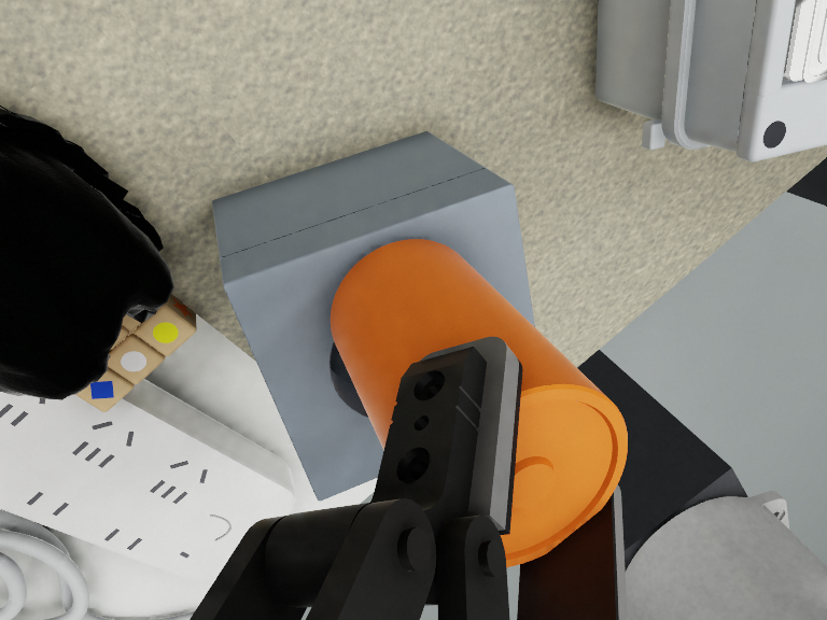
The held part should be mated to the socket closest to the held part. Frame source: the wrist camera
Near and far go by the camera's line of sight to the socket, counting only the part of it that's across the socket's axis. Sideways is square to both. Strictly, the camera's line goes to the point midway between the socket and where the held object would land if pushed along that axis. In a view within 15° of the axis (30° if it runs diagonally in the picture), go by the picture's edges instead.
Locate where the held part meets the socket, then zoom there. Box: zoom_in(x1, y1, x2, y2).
zoom_in(200, 140, 660, 600)
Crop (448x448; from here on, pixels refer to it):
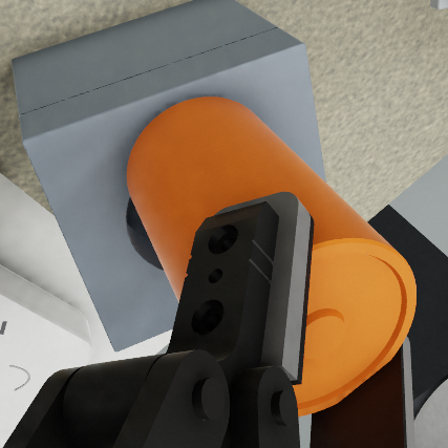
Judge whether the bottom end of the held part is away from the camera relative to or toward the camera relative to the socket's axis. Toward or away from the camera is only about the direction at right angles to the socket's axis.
Toward
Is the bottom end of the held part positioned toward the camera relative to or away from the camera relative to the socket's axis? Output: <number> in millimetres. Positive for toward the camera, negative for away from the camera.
16.9
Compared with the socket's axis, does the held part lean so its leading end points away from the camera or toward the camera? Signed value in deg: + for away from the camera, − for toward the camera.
-1
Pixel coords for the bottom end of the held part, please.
[200, 166]
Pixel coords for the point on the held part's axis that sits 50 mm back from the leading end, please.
[262, 254]
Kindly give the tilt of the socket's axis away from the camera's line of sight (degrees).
36 degrees
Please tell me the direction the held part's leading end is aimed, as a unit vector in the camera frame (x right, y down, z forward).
[-0.33, -0.45, 0.83]
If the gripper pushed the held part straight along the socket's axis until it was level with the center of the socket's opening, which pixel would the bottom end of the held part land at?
[197, 163]
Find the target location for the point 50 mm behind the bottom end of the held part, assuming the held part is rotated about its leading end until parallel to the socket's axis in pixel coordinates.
[259, 254]
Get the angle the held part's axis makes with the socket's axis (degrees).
1 degree
